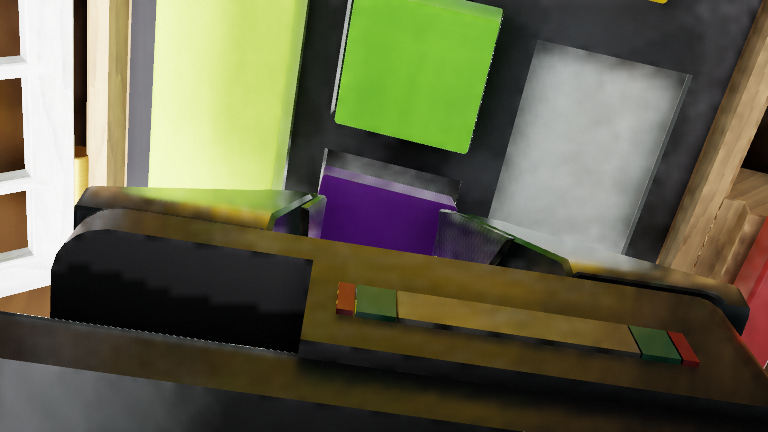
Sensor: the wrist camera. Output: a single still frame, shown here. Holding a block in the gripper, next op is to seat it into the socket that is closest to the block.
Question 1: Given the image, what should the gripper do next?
Swing the block's back end 6 degrees left and 18 degrees away from the camera, pivoting on its leading end. Roll it 3 degrees counterclockwise, as seen from its back end. Then push it straight in.
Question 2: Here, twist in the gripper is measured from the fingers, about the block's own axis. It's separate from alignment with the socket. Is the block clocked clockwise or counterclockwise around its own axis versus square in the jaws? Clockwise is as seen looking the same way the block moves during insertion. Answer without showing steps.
clockwise
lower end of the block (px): (372, 242)
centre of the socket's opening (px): (380, 223)
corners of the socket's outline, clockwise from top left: (324, 147), (462, 180), (433, 295), (306, 263)
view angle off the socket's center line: 31 degrees
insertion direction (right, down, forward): [0.18, -0.47, 0.87]
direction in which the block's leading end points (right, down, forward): [-0.03, -0.23, 0.97]
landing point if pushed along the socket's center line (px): (380, 222)
